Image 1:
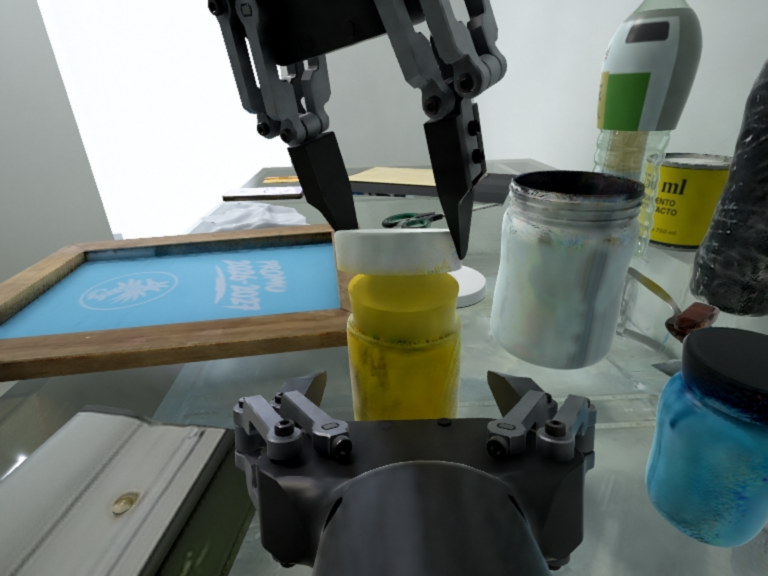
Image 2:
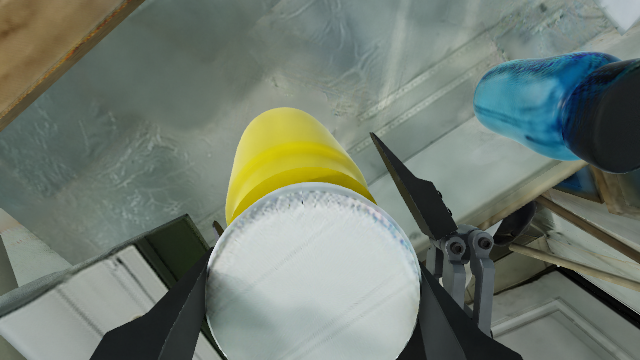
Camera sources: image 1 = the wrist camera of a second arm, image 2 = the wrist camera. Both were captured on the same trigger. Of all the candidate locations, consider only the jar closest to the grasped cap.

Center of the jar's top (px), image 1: [403, 285]
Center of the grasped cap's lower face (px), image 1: [399, 267]
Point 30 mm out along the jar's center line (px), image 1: [403, 225]
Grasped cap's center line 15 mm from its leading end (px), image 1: [399, 234]
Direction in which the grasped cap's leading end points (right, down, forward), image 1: [0.01, 0.99, 0.17]
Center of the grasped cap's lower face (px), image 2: [313, 272]
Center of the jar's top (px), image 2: [308, 241]
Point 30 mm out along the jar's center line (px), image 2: [324, 301]
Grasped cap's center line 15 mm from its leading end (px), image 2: [314, 293]
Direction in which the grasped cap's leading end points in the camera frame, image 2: [-0.04, -0.10, 0.99]
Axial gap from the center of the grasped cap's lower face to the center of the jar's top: 11.2 mm
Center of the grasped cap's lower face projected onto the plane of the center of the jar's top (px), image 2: [308, 253]
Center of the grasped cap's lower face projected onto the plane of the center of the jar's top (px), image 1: [399, 288]
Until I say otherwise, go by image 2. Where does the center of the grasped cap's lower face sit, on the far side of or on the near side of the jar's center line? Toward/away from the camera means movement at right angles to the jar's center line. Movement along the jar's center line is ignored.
Far side
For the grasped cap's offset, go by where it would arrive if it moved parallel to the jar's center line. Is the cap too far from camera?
Yes
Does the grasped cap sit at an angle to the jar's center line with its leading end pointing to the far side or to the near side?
Far side
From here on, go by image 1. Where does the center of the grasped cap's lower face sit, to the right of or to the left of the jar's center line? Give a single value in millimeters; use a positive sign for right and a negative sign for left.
-1.9
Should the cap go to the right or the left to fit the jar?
It should go to the right.
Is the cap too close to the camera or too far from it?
Too close
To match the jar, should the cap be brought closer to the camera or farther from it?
Farther
